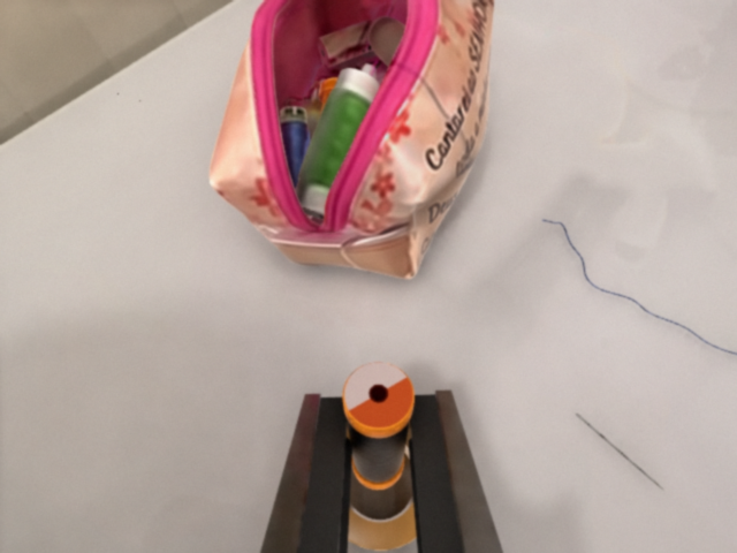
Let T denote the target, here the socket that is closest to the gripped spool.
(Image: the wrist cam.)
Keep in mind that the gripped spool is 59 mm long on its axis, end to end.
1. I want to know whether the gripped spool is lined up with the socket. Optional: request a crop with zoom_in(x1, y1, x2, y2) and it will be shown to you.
zoom_in(300, 343, 510, 553)
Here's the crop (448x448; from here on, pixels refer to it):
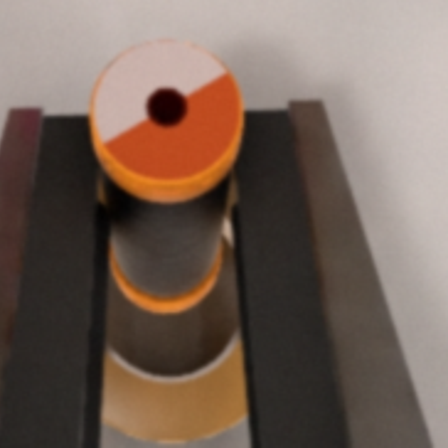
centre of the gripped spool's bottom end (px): (165, 254)
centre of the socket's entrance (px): (166, 282)
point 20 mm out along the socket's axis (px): (165, 278)
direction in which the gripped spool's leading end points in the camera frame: [0.01, 0.60, 0.80]
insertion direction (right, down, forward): [0.02, 0.42, 0.91]
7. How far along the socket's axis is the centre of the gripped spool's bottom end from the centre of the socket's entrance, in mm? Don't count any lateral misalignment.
Unclear when looking along the axis: about 0 to 7 mm. A side view would settle it.
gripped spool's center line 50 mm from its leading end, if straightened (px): (164, 230)
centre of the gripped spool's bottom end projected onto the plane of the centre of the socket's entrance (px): (165, 255)
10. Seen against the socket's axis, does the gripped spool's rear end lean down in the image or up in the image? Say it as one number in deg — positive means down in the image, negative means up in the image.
-12
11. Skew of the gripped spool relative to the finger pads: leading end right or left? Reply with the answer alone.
left
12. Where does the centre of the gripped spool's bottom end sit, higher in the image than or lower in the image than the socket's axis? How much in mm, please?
higher, 4.0 mm
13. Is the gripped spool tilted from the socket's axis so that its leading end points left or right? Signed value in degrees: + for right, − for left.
0
